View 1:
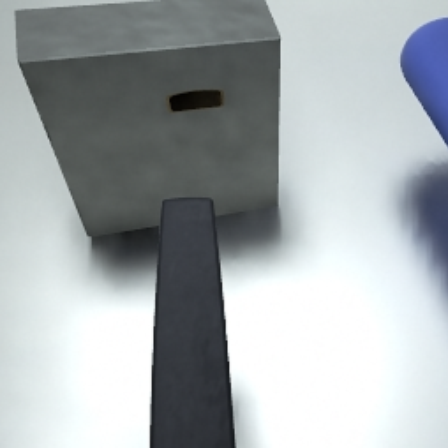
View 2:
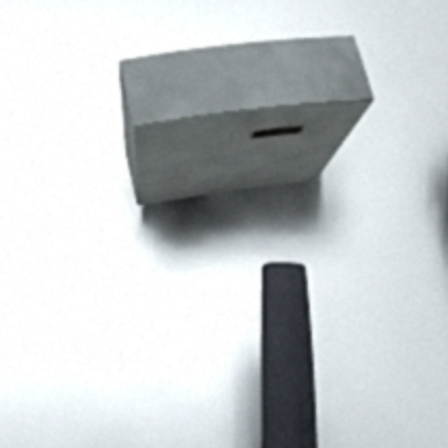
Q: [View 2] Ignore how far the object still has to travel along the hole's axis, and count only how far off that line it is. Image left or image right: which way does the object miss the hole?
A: Image left
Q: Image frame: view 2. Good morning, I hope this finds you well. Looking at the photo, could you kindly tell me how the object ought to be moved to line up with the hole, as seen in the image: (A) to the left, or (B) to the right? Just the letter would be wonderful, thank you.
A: B
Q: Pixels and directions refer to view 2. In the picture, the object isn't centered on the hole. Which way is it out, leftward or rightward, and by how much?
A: Leftward, 6 mm
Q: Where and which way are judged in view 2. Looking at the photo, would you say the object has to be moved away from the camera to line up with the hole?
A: Yes
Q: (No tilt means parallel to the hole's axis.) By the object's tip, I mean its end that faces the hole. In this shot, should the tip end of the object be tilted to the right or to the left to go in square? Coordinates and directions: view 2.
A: It should be tilted to the left.
